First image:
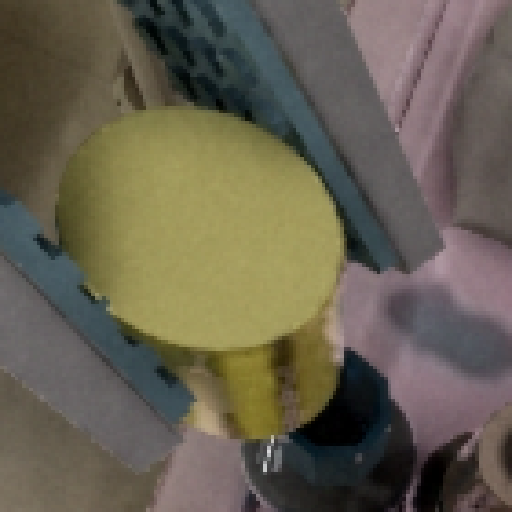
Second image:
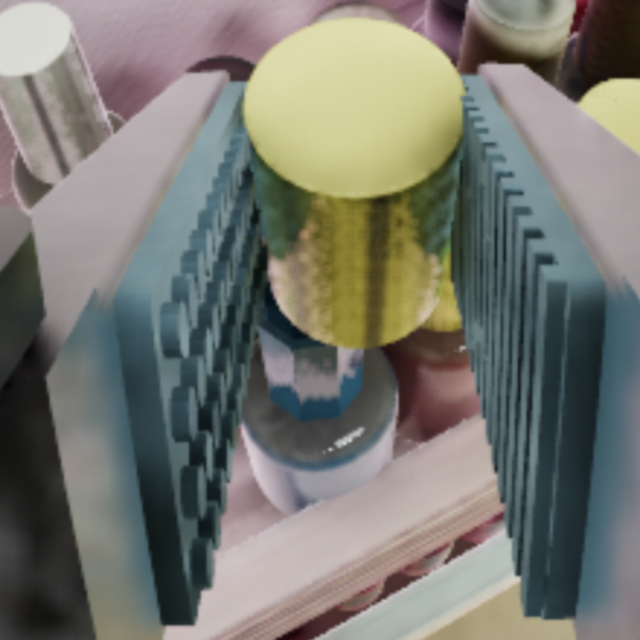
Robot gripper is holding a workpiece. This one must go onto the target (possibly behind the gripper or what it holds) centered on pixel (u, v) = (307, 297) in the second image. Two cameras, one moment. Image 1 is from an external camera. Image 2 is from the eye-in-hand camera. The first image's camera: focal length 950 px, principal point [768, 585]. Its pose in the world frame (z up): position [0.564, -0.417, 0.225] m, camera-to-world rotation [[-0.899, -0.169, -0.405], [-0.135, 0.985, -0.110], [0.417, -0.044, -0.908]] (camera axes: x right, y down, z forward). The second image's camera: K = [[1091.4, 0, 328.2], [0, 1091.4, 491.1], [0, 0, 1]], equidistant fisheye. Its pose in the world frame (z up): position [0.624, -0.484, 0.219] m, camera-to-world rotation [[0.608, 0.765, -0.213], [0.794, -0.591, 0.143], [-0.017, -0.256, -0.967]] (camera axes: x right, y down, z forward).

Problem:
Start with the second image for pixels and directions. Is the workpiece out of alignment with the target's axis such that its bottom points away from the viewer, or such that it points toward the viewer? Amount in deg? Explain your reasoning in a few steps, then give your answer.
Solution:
If it were straight, the workpiece would be seen about 27° from end-on
It's seen about 26° from end-on
Its top leans 27 - 26 = 1° toward the viewer, so its bottom points away from the viewer
Answer: 1° away
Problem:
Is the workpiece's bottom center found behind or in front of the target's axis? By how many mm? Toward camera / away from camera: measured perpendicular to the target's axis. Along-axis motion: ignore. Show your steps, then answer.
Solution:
The second image: bottom at [357, 268], target at [307, 297]
The first image: bottom at [242, 350], target at [332, 401]
Let g be the gap along the axis, d the offset away from the second image's camera, and s the offset to the right in the second image
s ≈ 6.5 mm
In the second image it looks 3.0 mm out along the axis: 0.42 g + 0.9 d - 0.05 s = 3.0
In the first image it looks 5.1 mm out along the axis: 0.22 g - 0.69 d - 0.69 s = 5.1
Solving: g = 22.4 mm, d = -6.8 mm
Answer: 6.8 mm in front
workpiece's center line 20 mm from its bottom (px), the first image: [225, 290]
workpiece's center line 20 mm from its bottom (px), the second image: [356, 184]
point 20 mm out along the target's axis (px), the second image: [302, 229]
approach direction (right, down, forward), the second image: [0.02, 0.26, 0.97]
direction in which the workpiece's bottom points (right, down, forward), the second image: [0.03, 0.25, 0.97]
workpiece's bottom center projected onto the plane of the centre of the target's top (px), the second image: [356, 340]
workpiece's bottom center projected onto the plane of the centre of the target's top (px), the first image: [256, 393]
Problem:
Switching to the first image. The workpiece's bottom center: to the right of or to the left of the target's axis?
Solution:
left
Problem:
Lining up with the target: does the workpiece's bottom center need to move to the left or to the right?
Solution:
right
